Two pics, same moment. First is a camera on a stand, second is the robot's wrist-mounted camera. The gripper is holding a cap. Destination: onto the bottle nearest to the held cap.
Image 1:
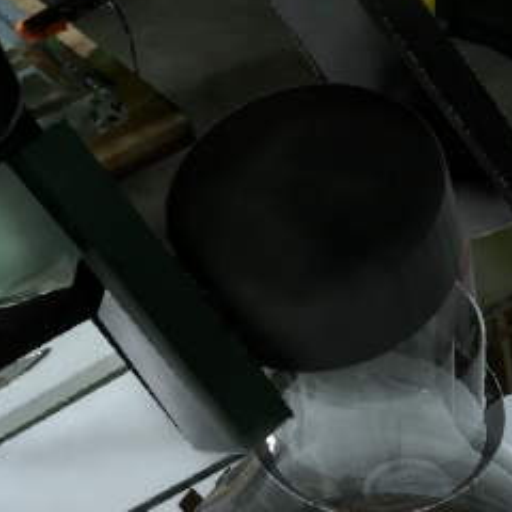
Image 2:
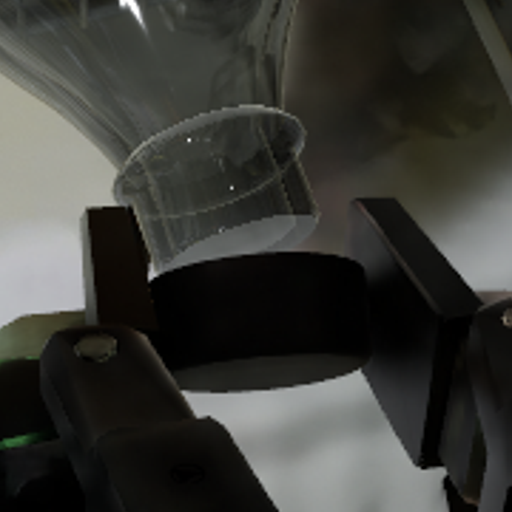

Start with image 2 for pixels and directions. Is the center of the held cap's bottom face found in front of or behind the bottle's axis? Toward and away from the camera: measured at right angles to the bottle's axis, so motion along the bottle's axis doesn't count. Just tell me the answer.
in front
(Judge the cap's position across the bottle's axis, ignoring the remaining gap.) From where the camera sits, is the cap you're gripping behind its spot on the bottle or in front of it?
In front
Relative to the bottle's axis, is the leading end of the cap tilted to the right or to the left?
right
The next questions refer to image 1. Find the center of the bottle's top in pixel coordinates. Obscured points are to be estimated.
(369, 323)
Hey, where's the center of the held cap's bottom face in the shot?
(325, 256)
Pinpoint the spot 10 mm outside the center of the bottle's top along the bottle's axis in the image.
(364, 253)
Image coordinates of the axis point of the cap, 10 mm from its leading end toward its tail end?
(306, 197)
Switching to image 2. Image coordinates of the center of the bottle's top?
(238, 251)
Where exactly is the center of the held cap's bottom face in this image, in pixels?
(253, 282)
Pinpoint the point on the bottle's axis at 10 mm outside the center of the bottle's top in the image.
(260, 316)
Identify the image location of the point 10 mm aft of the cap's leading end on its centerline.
(259, 354)
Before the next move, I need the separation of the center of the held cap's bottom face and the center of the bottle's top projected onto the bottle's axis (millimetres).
6.5 mm
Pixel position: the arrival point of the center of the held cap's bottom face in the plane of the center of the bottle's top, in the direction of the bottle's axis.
(238, 238)
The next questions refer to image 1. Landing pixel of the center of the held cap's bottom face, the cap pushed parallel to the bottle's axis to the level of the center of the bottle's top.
(329, 300)
